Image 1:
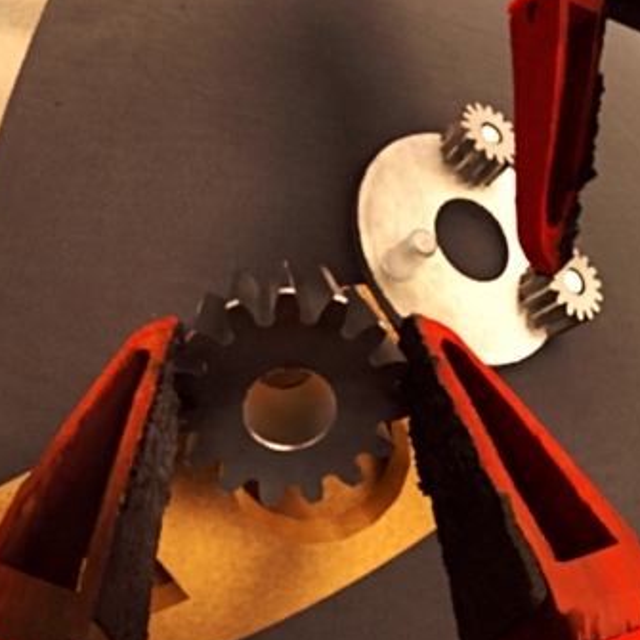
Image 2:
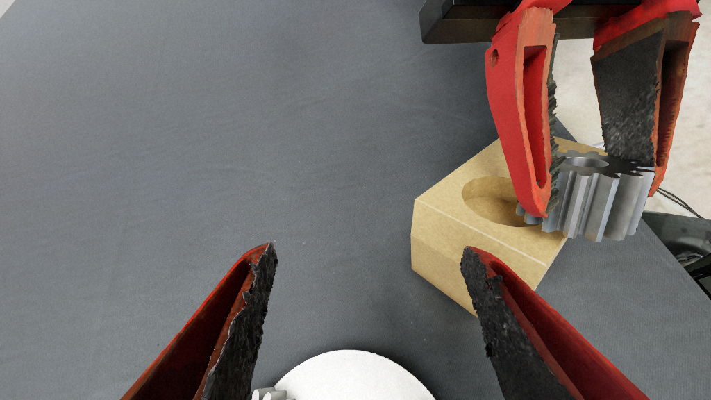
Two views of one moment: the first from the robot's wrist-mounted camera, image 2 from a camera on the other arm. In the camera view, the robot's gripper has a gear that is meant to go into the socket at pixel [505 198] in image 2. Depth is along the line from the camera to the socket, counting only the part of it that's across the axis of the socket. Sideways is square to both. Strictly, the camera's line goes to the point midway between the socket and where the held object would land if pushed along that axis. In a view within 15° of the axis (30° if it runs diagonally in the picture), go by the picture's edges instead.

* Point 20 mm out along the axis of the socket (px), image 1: [337, 495]
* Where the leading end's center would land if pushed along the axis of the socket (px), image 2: [562, 231]
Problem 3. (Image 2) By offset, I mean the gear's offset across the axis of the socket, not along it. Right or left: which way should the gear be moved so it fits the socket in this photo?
left
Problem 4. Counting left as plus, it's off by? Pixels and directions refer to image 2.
-28 mm
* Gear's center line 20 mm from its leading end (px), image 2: [580, 173]
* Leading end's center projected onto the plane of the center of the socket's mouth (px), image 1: [280, 352]
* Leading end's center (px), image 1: [283, 356]
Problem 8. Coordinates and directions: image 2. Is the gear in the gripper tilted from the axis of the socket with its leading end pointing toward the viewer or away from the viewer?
Toward
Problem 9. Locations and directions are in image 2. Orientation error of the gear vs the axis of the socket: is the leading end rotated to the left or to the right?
Right
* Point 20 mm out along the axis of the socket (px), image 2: [516, 165]
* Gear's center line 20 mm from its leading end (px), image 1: [288, 397]
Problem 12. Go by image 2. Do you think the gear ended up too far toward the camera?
Yes
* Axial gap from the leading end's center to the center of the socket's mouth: 9 mm
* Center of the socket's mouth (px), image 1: [322, 465]
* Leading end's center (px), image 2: [570, 217]
